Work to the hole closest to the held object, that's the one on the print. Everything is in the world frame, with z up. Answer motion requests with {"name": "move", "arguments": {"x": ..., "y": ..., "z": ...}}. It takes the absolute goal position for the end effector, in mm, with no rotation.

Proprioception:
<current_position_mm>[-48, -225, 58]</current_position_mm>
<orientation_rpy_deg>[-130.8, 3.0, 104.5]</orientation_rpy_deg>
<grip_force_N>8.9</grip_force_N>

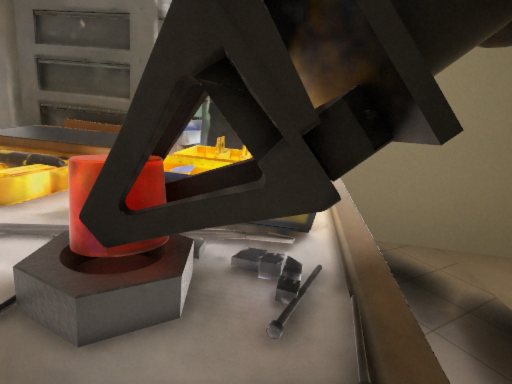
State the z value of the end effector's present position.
58 mm
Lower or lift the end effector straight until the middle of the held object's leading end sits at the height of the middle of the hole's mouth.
{"name": "move", "arguments": {"x": -48, "y": -225, "z": 56}}
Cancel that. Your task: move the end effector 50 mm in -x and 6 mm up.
{"name": "move", "arguments": {"x": -98, "y": -225, "z": 64}}
